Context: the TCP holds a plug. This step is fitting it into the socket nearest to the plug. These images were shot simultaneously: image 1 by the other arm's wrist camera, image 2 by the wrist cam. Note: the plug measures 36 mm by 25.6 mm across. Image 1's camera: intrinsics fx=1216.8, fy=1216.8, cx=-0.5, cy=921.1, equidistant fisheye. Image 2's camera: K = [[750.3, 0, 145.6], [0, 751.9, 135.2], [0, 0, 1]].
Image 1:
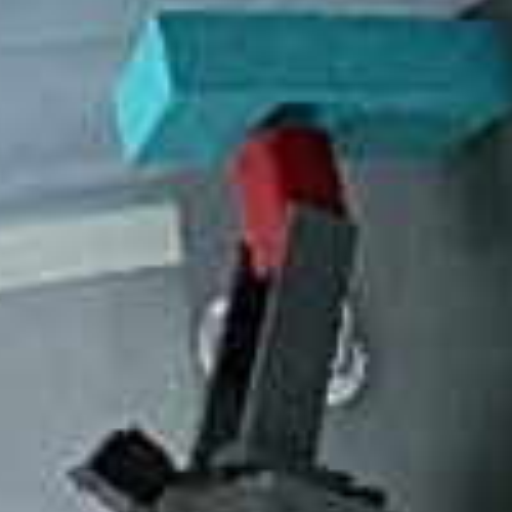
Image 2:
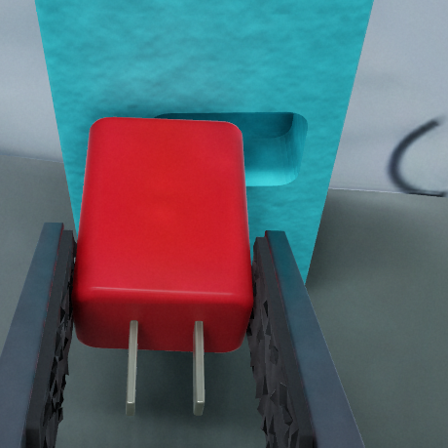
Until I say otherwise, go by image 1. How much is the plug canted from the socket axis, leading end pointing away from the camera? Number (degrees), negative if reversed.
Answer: -1

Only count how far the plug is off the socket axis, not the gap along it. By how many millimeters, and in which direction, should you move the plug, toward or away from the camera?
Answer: 13 mm toward the camera

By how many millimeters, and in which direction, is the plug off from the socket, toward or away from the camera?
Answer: 13 mm away from the camera

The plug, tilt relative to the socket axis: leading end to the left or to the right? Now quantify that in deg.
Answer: 0°

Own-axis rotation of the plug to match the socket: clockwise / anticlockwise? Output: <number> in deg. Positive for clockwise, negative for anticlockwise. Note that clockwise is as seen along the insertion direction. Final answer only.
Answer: -3

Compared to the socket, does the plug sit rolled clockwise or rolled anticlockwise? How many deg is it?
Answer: 3° clockwise
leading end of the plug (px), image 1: (280, 142)
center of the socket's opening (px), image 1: (301, 121)
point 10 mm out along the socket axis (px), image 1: (306, 148)
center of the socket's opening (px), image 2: (225, 151)
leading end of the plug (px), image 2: (164, 150)
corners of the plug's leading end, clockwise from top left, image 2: (89, 112), (243, 118), (232, 184), (93, 179)
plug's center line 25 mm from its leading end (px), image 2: (162, 237)
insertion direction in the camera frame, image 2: [0.02, -0.75, 0.66]
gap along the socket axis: 2 mm
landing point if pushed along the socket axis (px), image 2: (164, 144)
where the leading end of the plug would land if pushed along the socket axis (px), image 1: (279, 137)

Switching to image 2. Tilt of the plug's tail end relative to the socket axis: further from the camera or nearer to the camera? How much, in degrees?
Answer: 1° further
